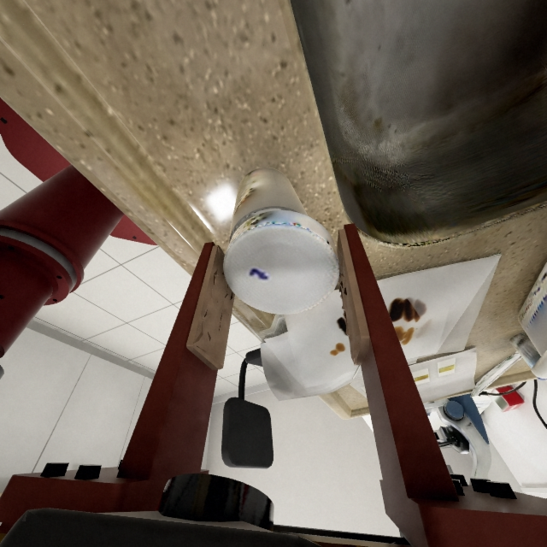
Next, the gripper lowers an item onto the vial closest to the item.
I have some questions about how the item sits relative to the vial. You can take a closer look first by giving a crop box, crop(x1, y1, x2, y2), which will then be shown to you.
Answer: crop(180, 150, 350, 320)
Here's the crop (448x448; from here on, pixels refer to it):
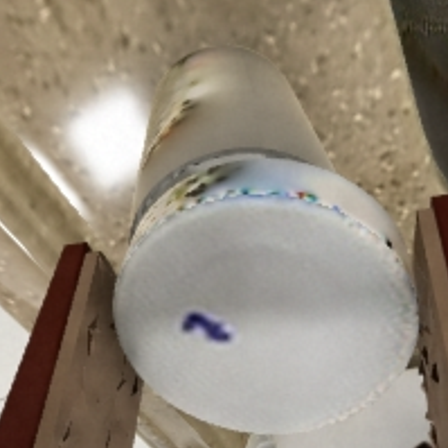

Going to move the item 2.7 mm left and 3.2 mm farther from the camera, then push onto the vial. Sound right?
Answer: Not yet. Tilt the item's back end 9.2° right and 6.9° farther from the camera, pivoting on its leading end. Then make that move, and push it straight on.
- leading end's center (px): [267, 292]
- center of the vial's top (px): [243, 252]
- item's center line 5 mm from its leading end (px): [265, 312]
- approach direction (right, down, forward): [-0.09, -0.70, 0.71]
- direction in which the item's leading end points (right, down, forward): [0.08, -0.62, 0.78]

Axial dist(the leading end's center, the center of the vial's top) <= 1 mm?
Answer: no
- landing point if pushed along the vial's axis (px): [256, 235]
